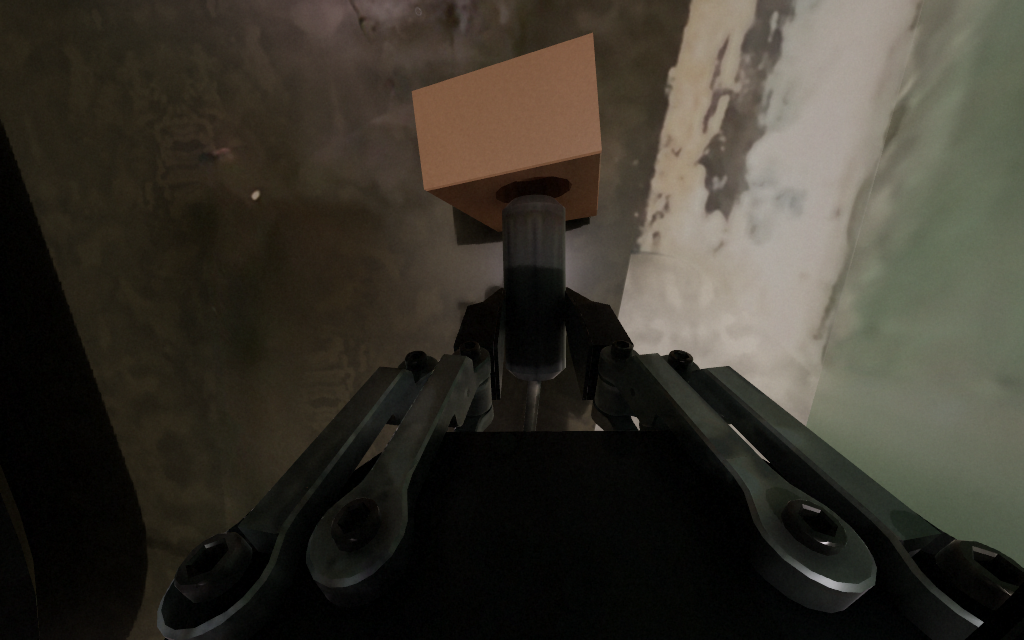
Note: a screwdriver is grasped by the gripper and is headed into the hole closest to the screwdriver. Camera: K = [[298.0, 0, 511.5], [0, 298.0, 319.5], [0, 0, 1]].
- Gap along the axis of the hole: 2 mm
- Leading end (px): (533, 201)
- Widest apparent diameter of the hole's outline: 78 px
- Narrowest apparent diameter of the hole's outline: 25 px
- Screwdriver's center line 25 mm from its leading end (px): (533, 259)
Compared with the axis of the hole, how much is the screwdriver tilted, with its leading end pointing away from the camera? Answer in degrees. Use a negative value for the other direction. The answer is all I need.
-1
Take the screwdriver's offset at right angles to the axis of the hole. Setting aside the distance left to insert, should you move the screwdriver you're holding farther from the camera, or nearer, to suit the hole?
Nearer
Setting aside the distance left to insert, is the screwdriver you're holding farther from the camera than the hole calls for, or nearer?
Farther
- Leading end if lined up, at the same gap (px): (533, 197)
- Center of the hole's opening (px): (533, 192)
